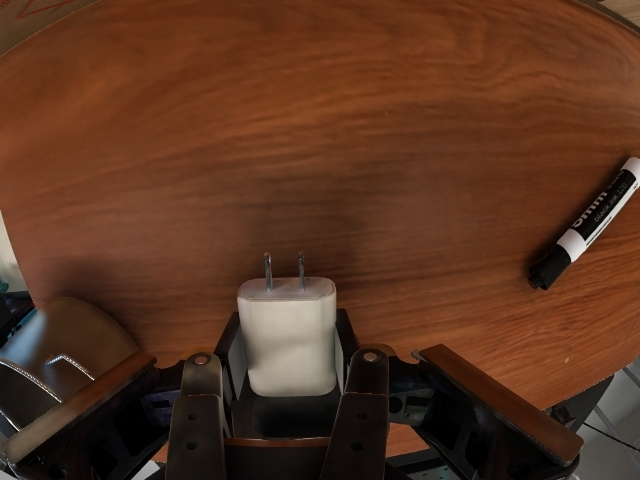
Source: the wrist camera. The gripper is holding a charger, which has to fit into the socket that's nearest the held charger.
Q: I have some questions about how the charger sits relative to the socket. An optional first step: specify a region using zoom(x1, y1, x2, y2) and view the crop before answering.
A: zoom(60, 140, 400, 480)
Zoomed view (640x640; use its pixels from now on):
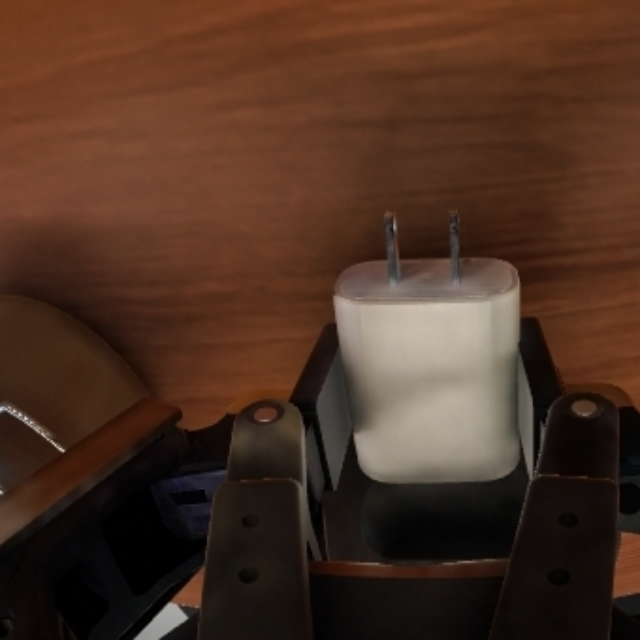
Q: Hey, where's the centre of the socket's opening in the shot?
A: (453, 511)
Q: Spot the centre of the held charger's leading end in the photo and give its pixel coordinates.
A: (439, 452)
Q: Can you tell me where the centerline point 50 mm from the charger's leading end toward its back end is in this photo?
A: (425, 264)
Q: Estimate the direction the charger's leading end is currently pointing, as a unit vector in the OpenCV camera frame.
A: [0.02, 0.97, 0.24]
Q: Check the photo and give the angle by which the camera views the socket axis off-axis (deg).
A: 37 degrees
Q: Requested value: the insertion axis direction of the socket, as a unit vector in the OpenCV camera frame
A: [0.01, 0.93, 0.37]
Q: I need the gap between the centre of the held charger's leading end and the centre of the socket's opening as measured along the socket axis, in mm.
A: 3.6 mm
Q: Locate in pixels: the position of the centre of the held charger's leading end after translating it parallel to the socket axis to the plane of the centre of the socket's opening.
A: (440, 462)
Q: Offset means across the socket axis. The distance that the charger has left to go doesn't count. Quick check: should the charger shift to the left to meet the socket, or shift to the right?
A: It should shift to the right.
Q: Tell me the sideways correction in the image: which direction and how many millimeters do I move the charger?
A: Right, 2.0 mm
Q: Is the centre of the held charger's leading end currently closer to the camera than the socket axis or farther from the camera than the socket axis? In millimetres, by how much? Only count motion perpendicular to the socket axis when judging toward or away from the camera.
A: farther, 16.2 mm
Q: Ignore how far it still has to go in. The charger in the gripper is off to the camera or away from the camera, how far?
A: Away from the camera, 16.2 mm.
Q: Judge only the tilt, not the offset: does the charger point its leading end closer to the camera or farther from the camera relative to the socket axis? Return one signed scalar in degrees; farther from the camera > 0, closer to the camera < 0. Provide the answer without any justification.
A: -8
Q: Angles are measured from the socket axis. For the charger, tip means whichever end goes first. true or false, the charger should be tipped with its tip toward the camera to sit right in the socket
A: false
